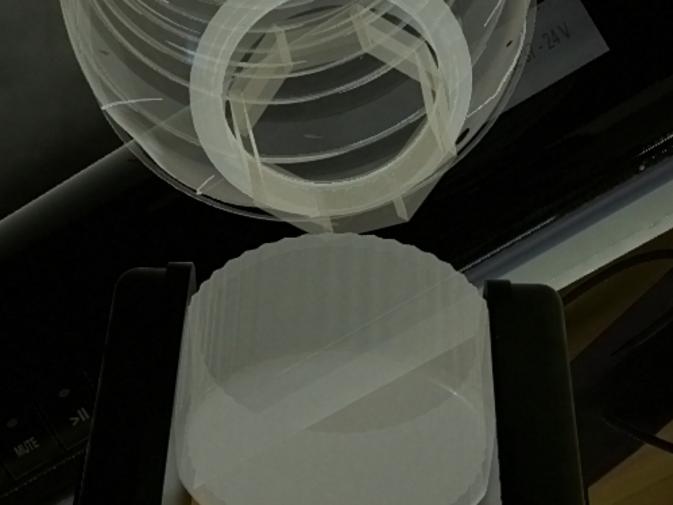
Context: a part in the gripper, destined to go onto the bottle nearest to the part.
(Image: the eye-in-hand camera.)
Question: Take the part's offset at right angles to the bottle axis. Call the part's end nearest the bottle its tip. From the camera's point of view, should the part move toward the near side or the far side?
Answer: Toward the near side.
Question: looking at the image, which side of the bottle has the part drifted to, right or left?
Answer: left
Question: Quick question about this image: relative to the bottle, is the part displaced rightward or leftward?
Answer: It's displaced leftward.
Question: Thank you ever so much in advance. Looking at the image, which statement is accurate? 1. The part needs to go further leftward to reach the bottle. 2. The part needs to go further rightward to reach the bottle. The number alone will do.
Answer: 2
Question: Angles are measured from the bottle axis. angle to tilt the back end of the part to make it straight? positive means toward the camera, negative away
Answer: +10.8°
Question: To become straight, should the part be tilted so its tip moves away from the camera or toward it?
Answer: It should be tilted so its tip moves away from the camera.
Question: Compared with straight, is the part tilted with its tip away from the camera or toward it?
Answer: It's tilted with its tip toward the camera.
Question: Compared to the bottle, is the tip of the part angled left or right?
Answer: Right.
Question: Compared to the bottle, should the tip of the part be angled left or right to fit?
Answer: Left.
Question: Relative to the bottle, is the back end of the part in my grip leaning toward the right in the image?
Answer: No
